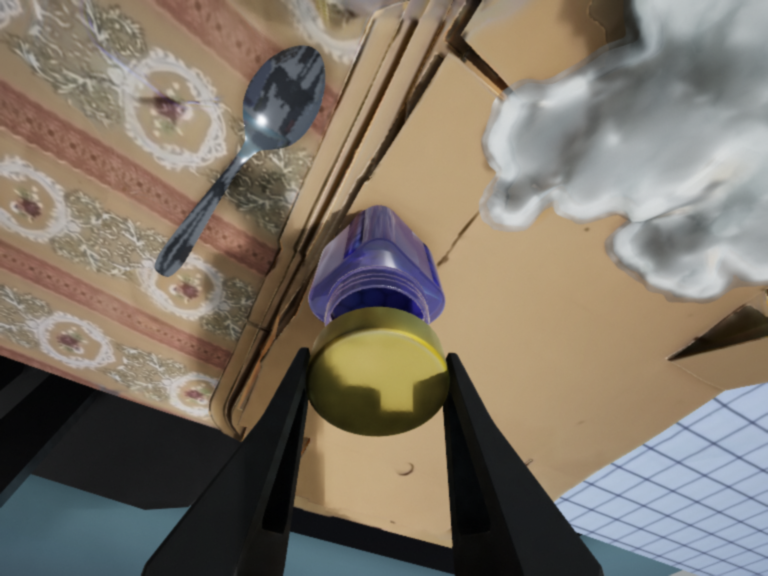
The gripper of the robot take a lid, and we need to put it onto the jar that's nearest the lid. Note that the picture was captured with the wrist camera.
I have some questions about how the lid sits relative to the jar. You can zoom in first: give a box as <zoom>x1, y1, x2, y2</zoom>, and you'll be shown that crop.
<zoom>260, 220, 500, 460</zoom>
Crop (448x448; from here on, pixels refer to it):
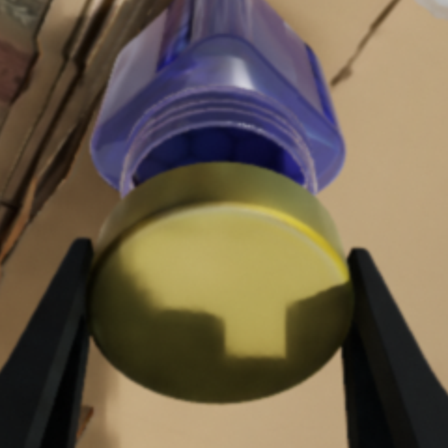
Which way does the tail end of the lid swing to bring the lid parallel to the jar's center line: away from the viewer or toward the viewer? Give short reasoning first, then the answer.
If it were straight, the lid would be seen about 44° from end-on
It's seen about 41° from end-on
Its tail end leans 44 - 41 = 3° toward the viewer, so its leading end points away from the viewer
Final answer: away
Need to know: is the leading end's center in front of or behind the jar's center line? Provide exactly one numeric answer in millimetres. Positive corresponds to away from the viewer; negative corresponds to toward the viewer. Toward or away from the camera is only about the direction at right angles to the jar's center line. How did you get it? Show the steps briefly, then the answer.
Leading end at (219,266), jar at (218,203)
Gap along the axis ≈ 25.8 mm
Pushed straight on, it lands at (219,197)
Its miss has a component of 6.3 px toward the viewer
Scale that way ≈ 2.97 px/mm
Offset = 6.3 / 2.97 = 2.1 mm
Final answer: -2.1
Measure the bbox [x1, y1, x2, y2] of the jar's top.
[121, 121, 314, 274]
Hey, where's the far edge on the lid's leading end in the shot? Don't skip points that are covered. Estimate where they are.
(219,353)
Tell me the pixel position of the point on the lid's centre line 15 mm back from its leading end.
(219,313)
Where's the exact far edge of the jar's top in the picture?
(218,275)
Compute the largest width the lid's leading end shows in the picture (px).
247 px
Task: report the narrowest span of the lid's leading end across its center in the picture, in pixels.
192 px
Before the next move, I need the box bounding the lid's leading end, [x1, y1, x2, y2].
[95, 161, 341, 353]
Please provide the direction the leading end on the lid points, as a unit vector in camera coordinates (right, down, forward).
[-0.02, -0.48, 0.88]
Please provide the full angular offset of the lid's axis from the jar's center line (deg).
3°
